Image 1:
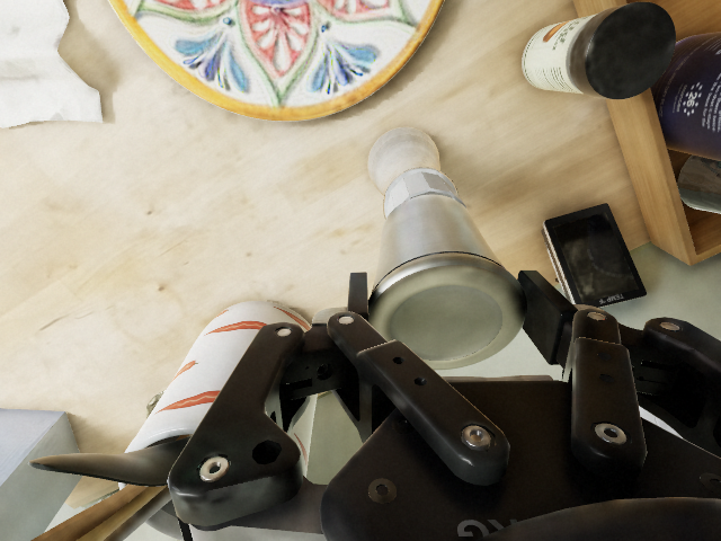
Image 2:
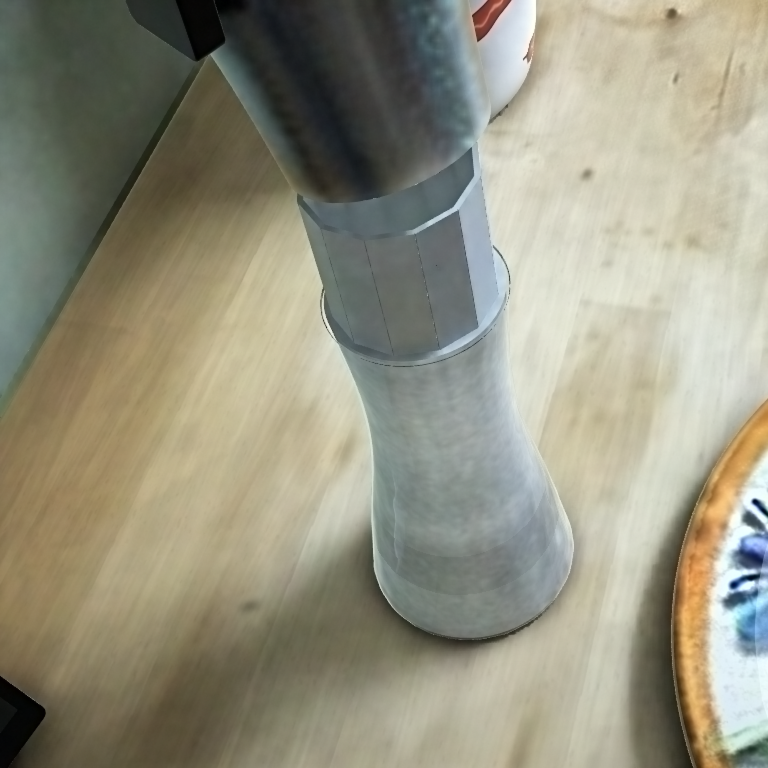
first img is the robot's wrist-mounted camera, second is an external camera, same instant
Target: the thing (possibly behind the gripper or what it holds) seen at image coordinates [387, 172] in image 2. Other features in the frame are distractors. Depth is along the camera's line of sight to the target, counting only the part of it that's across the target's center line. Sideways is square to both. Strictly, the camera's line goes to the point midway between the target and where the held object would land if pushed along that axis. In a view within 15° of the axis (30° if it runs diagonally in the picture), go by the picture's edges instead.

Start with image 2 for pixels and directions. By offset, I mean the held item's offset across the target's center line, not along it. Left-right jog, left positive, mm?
1.6 mm
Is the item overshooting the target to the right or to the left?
right
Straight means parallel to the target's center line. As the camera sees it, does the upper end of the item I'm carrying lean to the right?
No
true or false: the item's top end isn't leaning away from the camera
false
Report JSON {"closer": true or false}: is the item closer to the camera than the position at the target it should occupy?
{"closer": false}
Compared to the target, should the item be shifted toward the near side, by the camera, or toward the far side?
Toward the near side, 2.7 mm.
